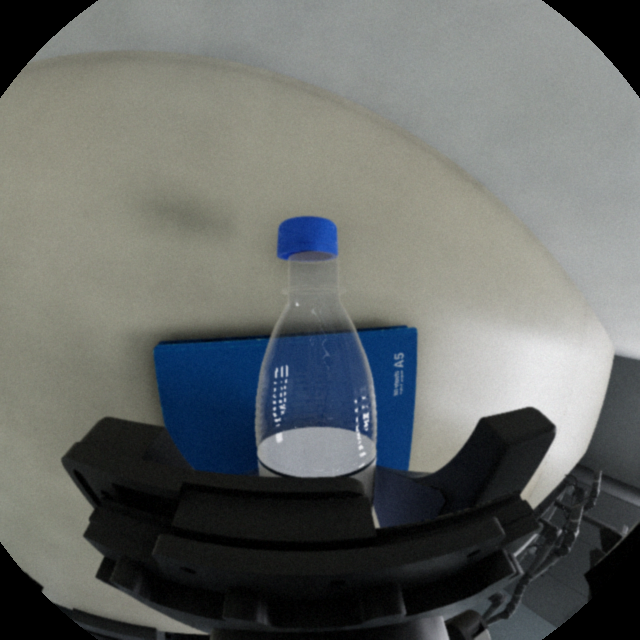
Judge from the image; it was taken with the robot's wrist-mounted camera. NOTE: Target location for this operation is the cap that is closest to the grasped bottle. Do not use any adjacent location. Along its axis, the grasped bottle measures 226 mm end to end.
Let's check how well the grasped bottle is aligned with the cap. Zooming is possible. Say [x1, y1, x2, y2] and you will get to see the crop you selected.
[150, 190, 430, 470]
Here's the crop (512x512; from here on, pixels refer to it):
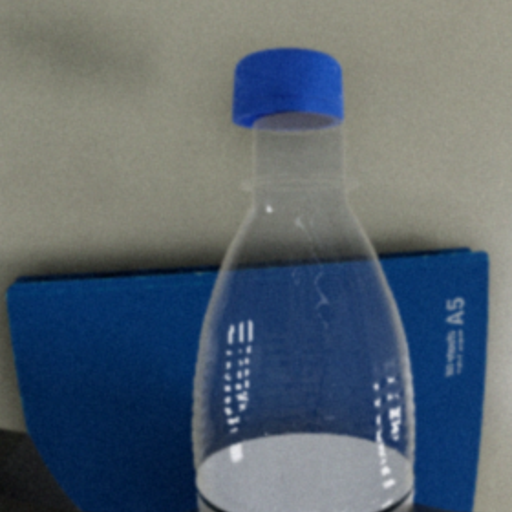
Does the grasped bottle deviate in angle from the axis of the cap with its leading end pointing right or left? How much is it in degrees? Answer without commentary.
left, 1°
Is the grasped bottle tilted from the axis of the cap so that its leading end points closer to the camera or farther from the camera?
farther
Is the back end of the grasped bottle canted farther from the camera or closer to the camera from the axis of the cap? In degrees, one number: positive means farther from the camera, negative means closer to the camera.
-4
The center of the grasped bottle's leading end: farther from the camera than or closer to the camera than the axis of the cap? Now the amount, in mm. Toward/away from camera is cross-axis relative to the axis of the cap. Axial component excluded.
Can't tell exactly from this view: probably between 6 mm closer and 6 mm farther. I'd look again from closer, or from another side.
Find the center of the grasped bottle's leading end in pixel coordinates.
(298, 124)
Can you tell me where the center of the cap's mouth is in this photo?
(288, 121)
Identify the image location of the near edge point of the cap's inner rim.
(287, 111)
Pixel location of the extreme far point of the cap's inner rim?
(288, 129)
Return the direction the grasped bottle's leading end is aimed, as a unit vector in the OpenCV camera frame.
[-0.02, -1.00, 0.03]
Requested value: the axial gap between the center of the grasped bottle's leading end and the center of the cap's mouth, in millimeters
1 mm
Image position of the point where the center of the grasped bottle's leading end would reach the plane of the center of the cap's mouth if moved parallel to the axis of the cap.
(298, 119)
